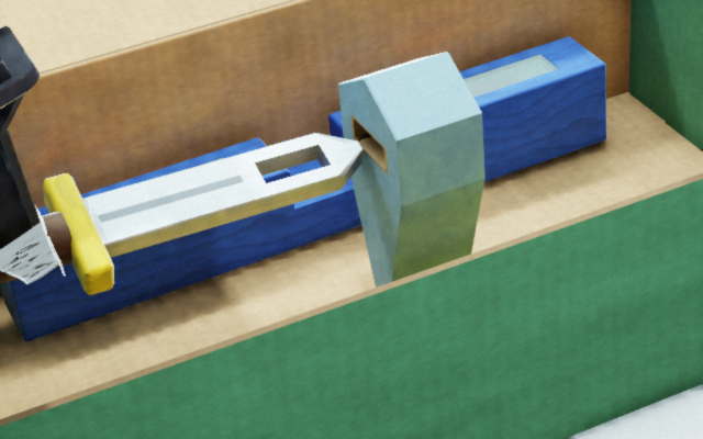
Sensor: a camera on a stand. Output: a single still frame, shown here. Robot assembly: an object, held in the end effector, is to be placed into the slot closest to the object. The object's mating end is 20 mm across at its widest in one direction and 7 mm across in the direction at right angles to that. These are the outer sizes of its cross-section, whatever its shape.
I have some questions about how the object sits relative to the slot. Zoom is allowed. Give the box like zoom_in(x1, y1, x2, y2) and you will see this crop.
zoom_in(160, 0, 480, 320)
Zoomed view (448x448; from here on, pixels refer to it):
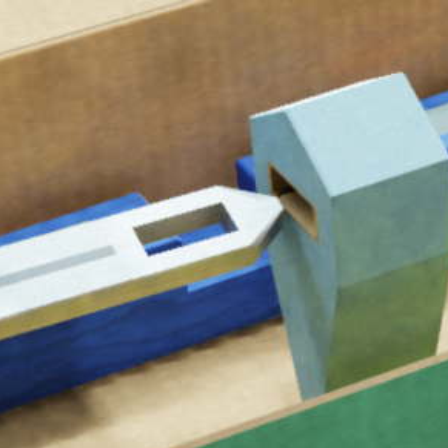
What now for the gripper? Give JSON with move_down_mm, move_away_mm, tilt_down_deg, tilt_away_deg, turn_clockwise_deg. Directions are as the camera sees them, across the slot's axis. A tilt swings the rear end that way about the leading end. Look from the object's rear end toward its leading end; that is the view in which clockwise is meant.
{"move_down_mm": -1.4, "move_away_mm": -6.9, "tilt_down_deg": 2, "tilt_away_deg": 1, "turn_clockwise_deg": -18}
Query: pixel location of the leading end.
[280, 212]
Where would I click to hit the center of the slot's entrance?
[292, 201]
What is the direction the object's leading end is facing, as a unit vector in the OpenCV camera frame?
[0.90, -0.27, 0.33]
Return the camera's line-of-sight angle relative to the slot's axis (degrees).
70°
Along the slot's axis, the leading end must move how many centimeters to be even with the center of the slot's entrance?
0.09 cm
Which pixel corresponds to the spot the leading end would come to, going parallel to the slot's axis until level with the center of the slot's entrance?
[284, 210]
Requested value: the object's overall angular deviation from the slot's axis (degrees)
2°
